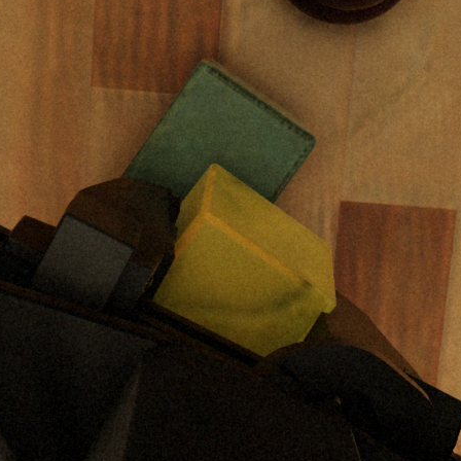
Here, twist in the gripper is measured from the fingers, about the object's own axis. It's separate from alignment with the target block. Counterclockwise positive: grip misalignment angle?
-8°
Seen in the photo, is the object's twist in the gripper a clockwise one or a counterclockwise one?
It's a clockwise twist.
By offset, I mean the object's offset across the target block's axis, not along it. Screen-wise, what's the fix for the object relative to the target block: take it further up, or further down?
Take it further up on the screen.
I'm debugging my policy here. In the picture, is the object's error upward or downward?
Downward
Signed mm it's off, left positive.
-11.1 mm
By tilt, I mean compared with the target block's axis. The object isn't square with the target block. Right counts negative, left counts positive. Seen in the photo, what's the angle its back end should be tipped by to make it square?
-2°
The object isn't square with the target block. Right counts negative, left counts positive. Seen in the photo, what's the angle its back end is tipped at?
2°
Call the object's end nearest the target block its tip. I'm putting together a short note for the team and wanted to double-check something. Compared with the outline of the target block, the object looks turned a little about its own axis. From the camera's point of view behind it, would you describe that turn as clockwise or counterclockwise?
Clockwise
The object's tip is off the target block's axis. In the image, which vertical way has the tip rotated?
Up
